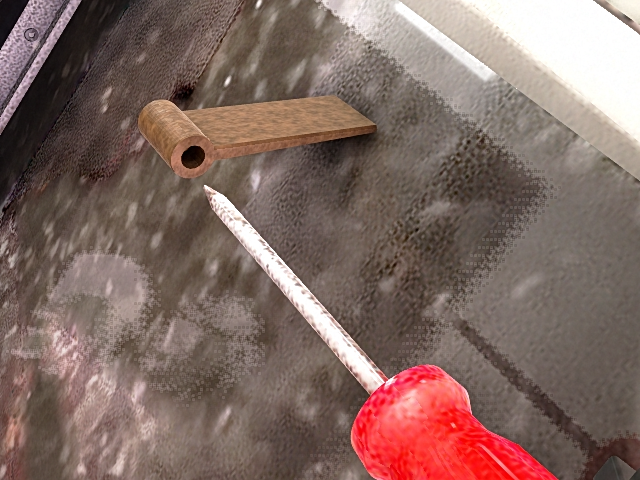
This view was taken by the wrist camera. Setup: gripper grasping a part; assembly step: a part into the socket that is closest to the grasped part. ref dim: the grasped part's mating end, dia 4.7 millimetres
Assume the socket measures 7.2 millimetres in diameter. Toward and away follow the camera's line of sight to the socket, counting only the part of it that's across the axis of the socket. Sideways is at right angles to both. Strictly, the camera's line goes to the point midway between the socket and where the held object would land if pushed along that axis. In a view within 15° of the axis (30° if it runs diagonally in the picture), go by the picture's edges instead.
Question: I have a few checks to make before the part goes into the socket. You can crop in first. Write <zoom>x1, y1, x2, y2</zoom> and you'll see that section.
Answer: <zoom>140, 130, 270, 260</zoom>
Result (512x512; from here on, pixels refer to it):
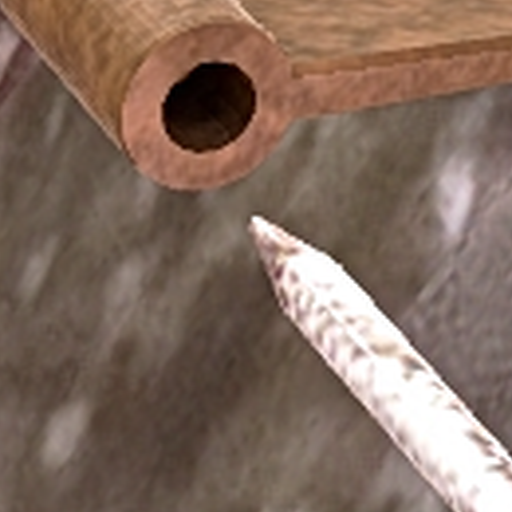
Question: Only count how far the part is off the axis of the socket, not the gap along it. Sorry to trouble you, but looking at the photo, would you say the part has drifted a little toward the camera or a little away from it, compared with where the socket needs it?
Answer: away
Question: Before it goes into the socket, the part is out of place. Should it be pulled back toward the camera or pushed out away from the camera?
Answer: Pulled back
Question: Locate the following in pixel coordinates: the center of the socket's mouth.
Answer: (209, 107)
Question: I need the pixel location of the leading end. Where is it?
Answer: (257, 225)
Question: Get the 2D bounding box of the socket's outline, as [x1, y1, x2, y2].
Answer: [162, 61, 256, 152]
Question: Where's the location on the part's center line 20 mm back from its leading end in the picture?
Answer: (381, 370)
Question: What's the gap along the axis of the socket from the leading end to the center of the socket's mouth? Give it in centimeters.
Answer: 1.23 cm
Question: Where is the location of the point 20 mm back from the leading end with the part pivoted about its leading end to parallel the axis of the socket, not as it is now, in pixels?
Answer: (381, 365)
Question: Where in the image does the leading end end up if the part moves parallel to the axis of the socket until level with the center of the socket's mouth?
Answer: (188, 148)
